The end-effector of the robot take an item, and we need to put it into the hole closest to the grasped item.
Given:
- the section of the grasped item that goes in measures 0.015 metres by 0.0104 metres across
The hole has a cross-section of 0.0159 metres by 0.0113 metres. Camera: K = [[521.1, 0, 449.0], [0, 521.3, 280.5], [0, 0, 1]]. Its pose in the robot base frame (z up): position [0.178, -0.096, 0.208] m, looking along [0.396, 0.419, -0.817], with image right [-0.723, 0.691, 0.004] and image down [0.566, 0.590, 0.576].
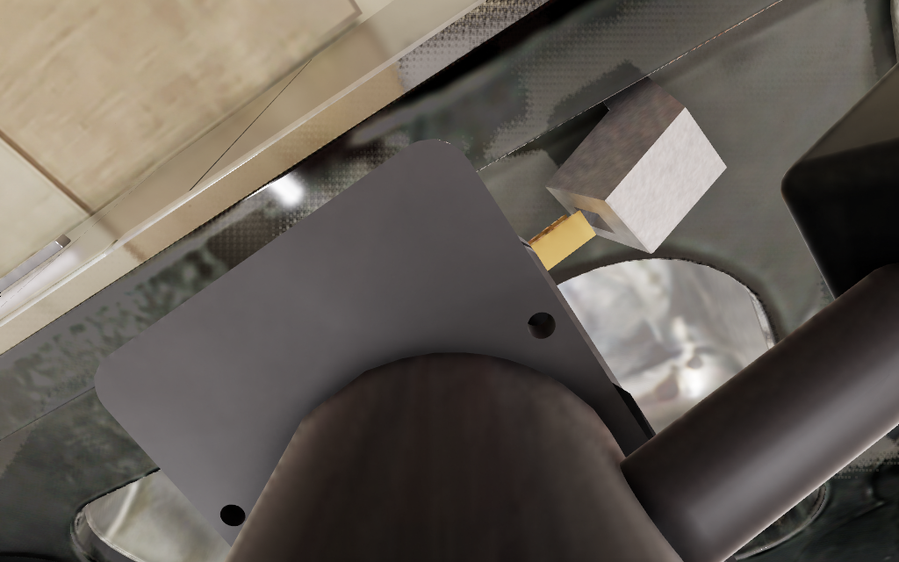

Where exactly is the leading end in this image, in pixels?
(579, 224)
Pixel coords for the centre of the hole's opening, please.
(594, 220)
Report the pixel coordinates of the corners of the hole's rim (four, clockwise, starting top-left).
(573, 206), (597, 213), (616, 234), (590, 225)
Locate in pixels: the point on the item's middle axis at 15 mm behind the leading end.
(547, 248)
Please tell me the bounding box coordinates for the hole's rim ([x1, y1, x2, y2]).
[573, 206, 616, 234]
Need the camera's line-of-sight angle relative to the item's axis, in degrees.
67.6°
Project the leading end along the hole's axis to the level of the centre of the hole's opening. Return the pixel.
(587, 214)
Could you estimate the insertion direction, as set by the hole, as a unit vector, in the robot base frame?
[-0.90, 0.00, -0.43]
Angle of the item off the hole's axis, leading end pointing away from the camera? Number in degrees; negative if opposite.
+9.8
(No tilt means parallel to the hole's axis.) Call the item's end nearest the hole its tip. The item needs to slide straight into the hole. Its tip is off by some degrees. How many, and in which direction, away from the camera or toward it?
9.8 degrees, away from the camera.
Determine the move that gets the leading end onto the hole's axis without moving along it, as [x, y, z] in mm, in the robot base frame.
[-0.7, 2.6, 1.5]
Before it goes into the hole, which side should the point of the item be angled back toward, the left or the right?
It should be angled back toward the left.
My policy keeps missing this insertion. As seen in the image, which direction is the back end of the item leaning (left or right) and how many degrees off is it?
Left, 11.8 degrees
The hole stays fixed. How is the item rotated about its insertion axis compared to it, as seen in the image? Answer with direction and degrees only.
counterclockwise 17.8 degrees
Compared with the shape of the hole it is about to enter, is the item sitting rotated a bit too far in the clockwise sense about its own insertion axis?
No
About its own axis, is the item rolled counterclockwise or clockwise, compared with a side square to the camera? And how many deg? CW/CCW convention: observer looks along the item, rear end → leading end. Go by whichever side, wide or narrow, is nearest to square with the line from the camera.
Clockwise, 9.6°
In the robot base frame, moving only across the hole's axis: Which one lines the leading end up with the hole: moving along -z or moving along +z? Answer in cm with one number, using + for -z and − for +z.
-0.15
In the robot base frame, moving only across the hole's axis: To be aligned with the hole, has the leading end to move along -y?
No
